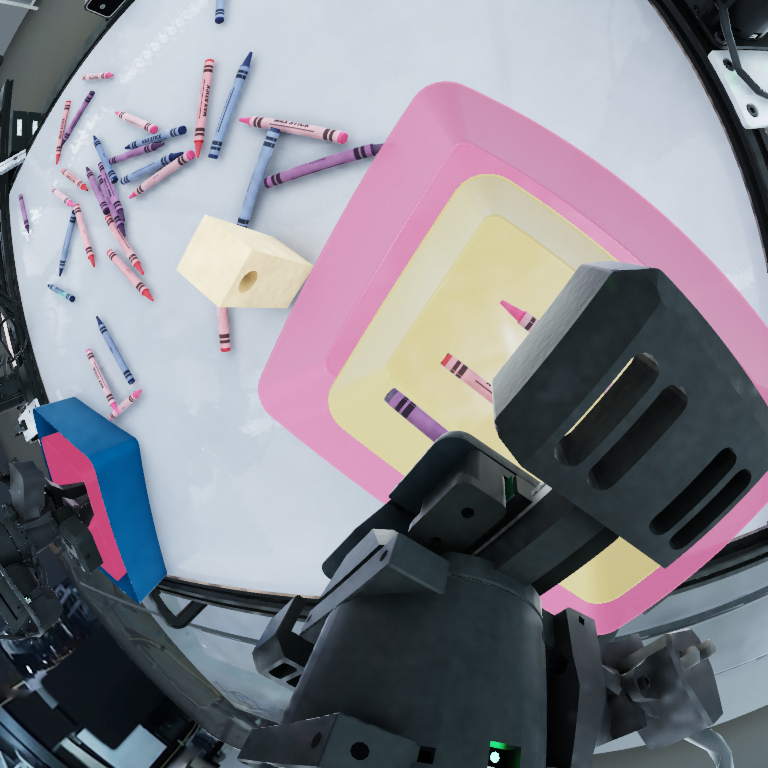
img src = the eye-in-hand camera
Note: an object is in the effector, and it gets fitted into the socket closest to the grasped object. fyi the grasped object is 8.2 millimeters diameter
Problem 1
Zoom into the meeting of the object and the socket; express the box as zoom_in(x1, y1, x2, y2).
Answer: zoom_in(210, 230, 460, 480)
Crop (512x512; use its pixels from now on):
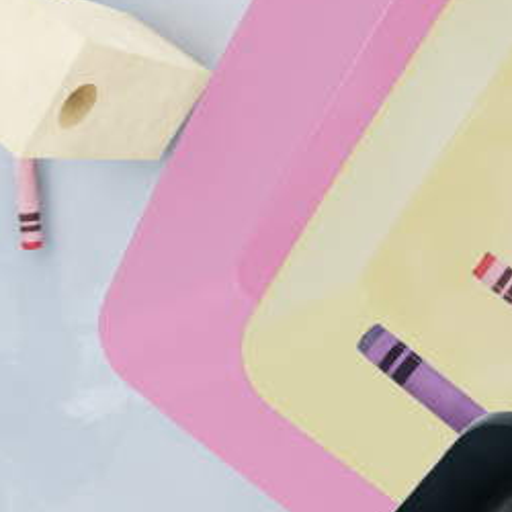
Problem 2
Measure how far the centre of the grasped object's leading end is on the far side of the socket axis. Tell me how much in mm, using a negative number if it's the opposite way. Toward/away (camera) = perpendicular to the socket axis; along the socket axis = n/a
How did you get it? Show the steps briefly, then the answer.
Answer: Leading end at (366, 335), socket at (78, 106)
Gap along the axis ≈ 92.6 mm
Pushed straight in, it lands at (83, 110)
Its miss has a component of 6.7 px away from the camera
Scale that way ≈ 1.92 px/mm
Offset = 6.7 / 1.92 = 3.5 mm
Answer: +3.5
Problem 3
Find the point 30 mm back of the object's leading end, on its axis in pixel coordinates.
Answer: (467, 418)
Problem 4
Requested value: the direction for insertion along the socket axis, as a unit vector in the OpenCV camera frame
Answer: [-0.78, -0.62, 0.08]
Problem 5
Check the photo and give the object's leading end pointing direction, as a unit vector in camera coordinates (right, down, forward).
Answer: [-0.76, -0.63, 0.16]
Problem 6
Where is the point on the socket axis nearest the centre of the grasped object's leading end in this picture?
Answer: (365, 334)
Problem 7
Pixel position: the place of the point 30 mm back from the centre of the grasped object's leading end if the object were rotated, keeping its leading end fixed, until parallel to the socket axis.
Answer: (468, 416)
